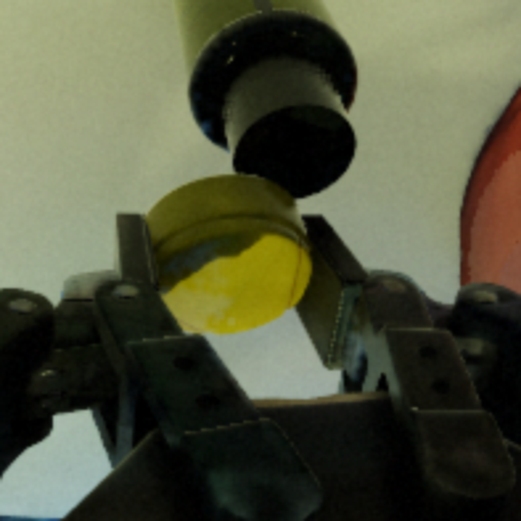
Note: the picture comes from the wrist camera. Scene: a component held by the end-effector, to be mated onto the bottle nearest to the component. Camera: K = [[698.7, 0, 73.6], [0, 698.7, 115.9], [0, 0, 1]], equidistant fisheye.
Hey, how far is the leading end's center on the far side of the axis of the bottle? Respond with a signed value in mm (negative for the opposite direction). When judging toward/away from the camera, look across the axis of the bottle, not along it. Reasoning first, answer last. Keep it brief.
Leading end at (219,233), bottle at (295,155)
Gap along the axis ≈ 17.2 mm
Pushed straight on, it lands at (212,184)
Its miss has a component of 8.5 px farther from the camera
Scale that way ≈ 2.81 px/mm
Offset = 8.5 / 2.81 = 3.0 mm
Final answer: 3.0

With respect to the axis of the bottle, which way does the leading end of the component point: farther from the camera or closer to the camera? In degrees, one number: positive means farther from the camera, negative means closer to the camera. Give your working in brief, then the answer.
Leading end at (219,233)
10 mm back along its center line: (225,265)
If it were straight, that would be at (224,265)
The difference has a component of 0.3 px farther from the camera
At about 2.7 px/mm, that's 0.3 / 2.7 = 0.1 mm
Its back end leans asin(0.1 / 10) = 1° that way, so its leading end points closer to the camera
Final answer: -1

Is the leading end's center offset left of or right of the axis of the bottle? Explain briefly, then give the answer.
Leading end at (219,233), bottle at (295,155)
Gap along the axis ≈ 17.2 mm
Pushed straight on, it lands at (212,184)
Its miss has a component of 87.9 px left
Scale that way ≈ 3.88 px/mm
Offset = 87.9 / 3.88 = 22.7 mm
Final answer: left
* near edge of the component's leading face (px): (202,177)
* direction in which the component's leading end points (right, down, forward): [0.01, -0.62, 0.78]
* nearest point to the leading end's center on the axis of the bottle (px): (309,203)
